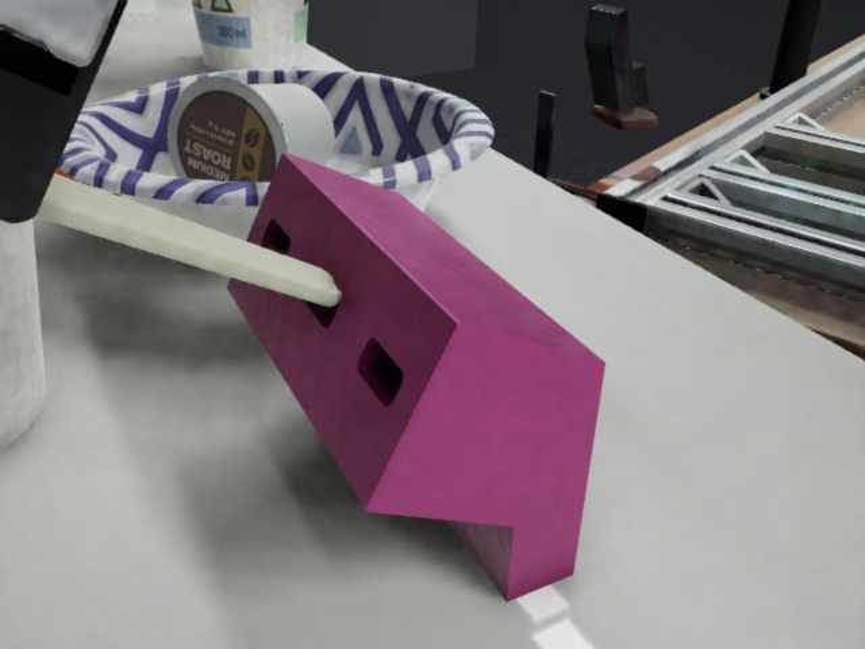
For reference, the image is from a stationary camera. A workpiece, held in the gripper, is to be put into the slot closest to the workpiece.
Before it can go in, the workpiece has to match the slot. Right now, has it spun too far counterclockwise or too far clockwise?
clockwise
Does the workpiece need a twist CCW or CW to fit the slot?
It needs a 5° twist CCW.
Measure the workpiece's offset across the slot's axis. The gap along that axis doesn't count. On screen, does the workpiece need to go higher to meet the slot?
No
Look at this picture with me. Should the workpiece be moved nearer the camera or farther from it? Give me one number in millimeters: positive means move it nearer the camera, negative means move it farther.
-5 mm
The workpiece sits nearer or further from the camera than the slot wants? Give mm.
Nearer, 5 mm.
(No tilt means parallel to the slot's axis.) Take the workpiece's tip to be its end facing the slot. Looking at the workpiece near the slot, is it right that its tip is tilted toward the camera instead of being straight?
Yes
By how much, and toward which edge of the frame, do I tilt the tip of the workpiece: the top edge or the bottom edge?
3° toward the top edge
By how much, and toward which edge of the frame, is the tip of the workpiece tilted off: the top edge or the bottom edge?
3° toward the bottom edge
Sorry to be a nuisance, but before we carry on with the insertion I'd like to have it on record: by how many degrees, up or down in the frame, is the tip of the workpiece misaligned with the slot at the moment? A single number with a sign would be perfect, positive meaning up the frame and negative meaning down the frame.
-3°
